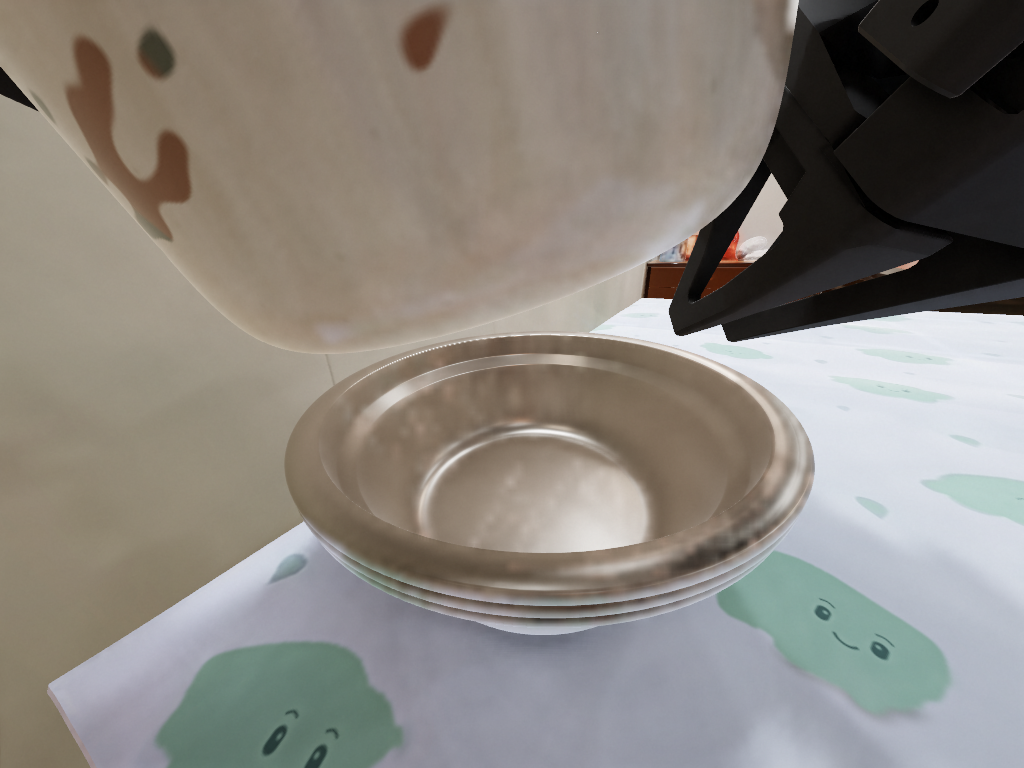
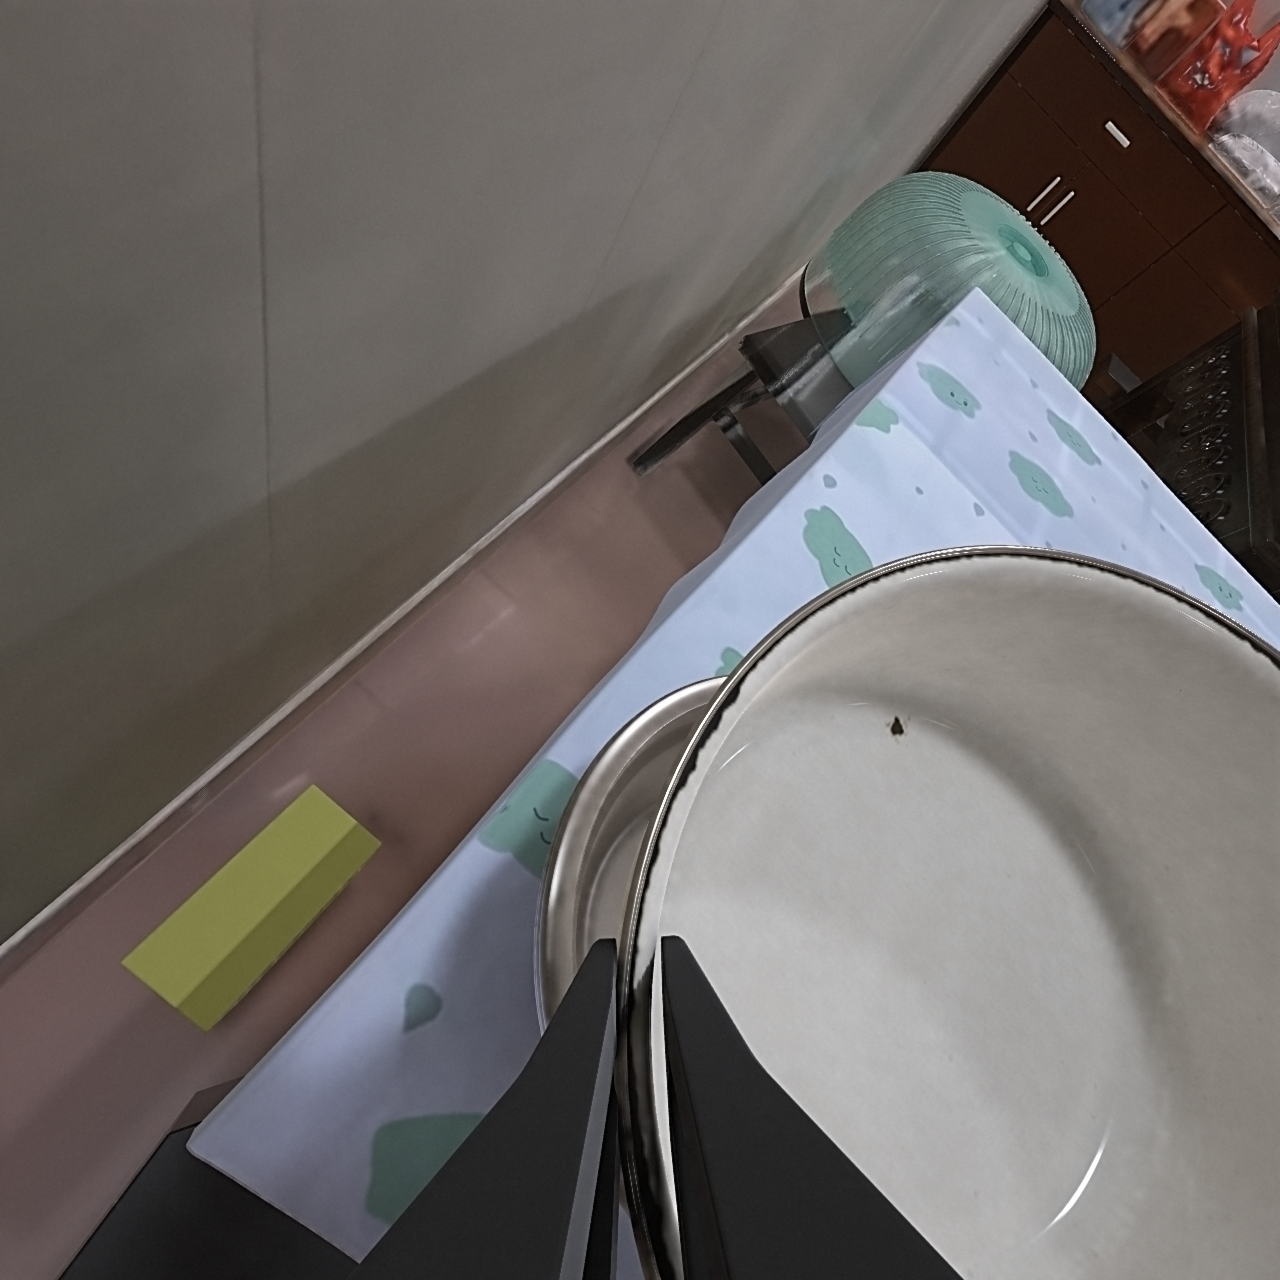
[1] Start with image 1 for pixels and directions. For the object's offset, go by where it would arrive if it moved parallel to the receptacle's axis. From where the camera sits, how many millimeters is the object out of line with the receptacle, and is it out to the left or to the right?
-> 12.6 mm, to the left

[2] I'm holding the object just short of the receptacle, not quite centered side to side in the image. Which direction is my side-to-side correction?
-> Rightward.

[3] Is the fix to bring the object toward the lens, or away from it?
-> Away from the lens, 9.0 mm.

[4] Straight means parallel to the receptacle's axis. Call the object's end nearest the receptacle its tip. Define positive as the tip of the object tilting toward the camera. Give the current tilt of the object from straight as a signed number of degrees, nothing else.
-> -7

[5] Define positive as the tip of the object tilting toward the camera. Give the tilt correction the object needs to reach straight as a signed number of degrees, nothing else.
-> 7

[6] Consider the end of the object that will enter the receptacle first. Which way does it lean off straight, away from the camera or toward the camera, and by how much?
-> Away from the camera, 7°

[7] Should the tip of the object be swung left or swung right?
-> It should be swung left.

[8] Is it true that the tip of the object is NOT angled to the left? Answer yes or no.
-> yes
